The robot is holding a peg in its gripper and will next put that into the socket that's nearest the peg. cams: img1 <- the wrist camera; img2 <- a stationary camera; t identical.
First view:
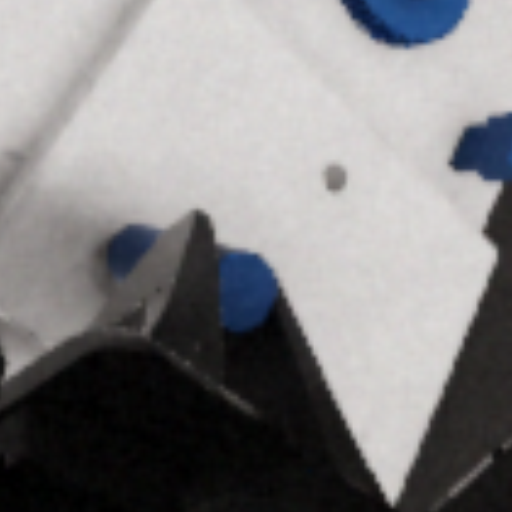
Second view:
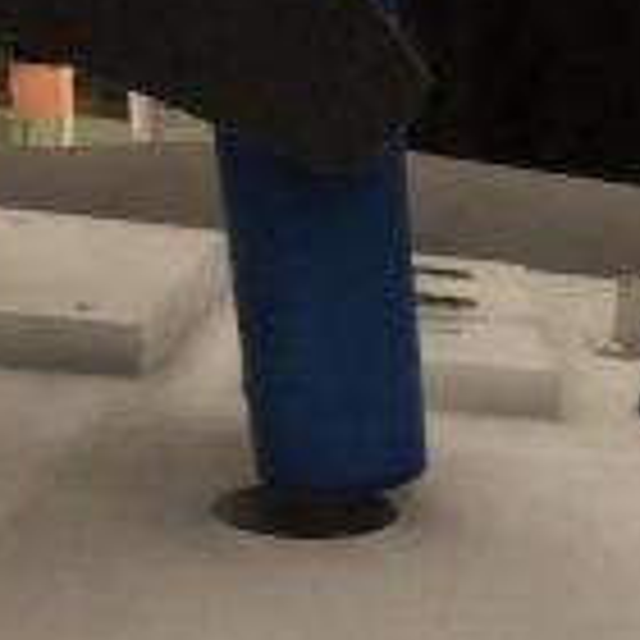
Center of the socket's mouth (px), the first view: (124, 267)
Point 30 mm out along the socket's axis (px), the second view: (310, 189)
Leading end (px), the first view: (136, 255)
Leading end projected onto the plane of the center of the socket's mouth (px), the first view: (129, 254)
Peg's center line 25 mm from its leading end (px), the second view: (317, 207)
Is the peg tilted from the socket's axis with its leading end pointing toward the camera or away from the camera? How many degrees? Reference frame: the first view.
Away, 1.3°
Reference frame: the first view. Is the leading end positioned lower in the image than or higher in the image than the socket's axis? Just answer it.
Higher
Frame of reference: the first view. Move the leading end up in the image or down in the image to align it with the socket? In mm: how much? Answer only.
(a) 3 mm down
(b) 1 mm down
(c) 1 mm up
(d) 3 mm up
a
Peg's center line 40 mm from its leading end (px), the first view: (218, 284)
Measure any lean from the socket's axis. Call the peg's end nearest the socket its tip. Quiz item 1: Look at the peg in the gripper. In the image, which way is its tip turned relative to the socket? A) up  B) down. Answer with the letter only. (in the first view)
A
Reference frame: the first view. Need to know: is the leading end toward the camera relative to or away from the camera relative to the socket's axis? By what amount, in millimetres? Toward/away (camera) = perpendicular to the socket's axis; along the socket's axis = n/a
Away, 1 mm
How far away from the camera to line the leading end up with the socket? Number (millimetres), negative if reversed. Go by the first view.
-1
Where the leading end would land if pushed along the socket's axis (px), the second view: (343, 508)
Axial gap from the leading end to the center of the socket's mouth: 4 mm
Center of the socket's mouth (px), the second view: (306, 508)
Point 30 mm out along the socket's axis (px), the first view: (185, 274)
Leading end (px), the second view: (344, 472)
